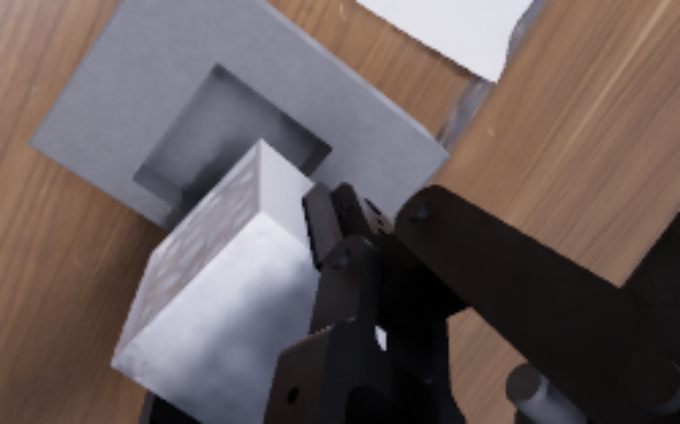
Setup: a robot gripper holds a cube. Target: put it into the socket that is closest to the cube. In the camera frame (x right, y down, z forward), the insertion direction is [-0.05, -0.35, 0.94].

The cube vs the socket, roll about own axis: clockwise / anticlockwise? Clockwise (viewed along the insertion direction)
Clockwise

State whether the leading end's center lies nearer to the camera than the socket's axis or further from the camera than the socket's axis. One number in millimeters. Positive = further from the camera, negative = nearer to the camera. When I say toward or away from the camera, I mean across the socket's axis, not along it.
+15

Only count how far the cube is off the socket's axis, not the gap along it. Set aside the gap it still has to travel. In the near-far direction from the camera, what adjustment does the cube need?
Move it nearer the camera.

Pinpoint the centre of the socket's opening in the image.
(232, 163)

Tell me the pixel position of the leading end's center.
(264, 244)

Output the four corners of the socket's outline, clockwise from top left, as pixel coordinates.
(216, 62), (333, 148), (245, 252), (130, 179)

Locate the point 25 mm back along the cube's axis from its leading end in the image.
(264, 289)

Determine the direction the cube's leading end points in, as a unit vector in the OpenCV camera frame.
[-0.06, -0.33, 0.94]

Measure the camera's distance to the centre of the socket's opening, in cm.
19.5 cm

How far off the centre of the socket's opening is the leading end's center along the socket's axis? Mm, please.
Unclear at this size: roughly 21 to 41 mm. A closer look would help.

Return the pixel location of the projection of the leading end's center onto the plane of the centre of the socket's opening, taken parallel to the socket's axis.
(264, 203)
